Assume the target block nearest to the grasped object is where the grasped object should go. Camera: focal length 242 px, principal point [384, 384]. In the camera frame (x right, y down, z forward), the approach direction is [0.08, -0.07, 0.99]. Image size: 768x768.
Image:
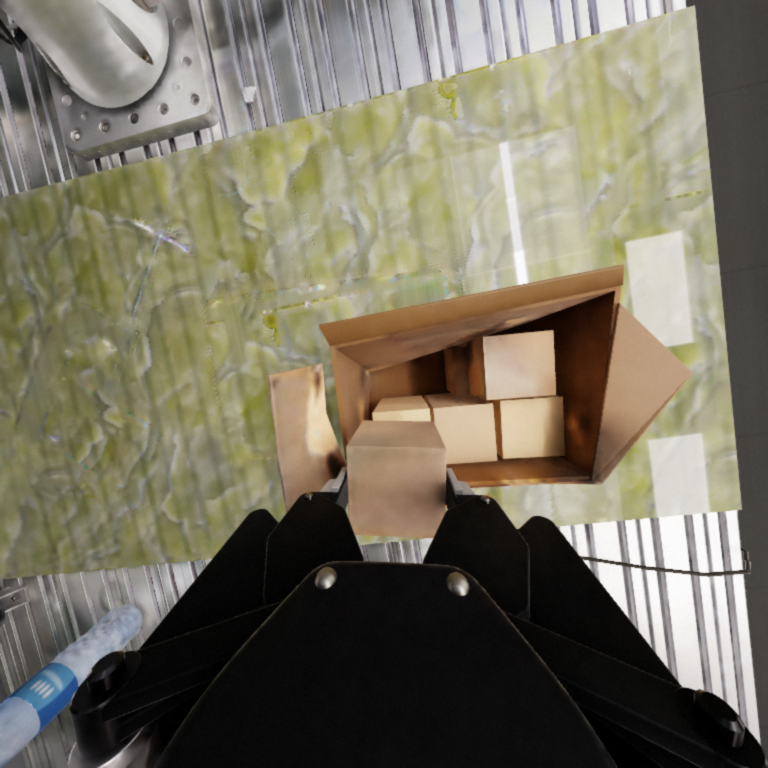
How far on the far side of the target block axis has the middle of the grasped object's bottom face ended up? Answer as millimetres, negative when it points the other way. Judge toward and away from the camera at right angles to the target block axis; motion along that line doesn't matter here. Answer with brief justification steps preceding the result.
Leading end at [398, 454], target block at [402, 439]
Gap along the axis ≈ 38.4 mm
Pushed straight on, it lands at [399, 439]
Its miss has a component of 0.8 px away from the camera
Scale that way ≈ 1.01 px/mm
Offset = 0.8 / 1.01 = 0.8 mm
Final answer: +0.8

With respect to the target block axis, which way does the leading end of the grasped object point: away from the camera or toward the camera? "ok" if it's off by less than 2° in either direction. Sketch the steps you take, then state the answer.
If it were straight, the grasped object would be seen about 20° from end-on
It's seen about 24° from end-on
Its back end leans 24 - 20 = 4° away from the camera, so its leading end points toward the camera
Final answer: Toward

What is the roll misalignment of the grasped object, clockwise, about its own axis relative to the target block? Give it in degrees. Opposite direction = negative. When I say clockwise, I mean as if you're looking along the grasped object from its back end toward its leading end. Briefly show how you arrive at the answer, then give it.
Across its leading end, its midline runs from [363, 453] to [434, 454]
Matched to the target block, that would run from [363, 455] to [434, 452]
So it's rolled about 4° clockwise
Final answer: +4

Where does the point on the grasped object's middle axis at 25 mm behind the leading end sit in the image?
[398, 468]

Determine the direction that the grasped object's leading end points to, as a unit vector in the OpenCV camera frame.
[0.06, -0.14, 0.99]

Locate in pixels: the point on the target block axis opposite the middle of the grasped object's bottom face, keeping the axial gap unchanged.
[402, 453]

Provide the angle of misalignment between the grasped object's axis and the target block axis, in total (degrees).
4
